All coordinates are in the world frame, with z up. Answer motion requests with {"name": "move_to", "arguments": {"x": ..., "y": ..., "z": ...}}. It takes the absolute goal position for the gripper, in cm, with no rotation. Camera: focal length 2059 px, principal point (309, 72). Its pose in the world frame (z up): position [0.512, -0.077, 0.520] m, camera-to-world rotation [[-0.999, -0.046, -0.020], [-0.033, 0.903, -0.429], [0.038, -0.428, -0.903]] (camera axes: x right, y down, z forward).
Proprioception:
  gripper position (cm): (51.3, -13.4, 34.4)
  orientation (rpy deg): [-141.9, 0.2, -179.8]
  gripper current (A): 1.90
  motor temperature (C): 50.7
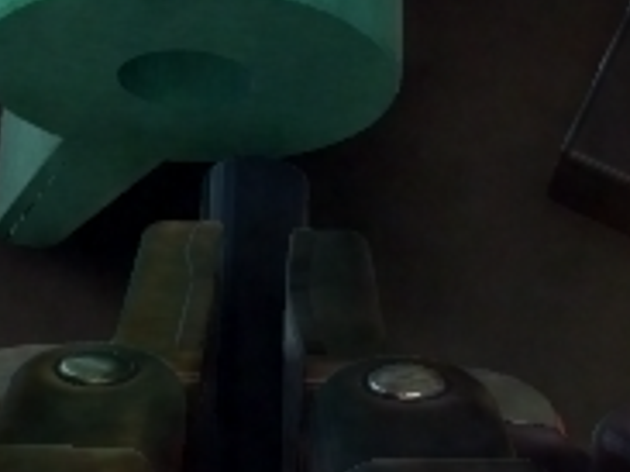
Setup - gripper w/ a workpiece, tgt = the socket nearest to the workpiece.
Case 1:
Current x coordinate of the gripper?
51.3
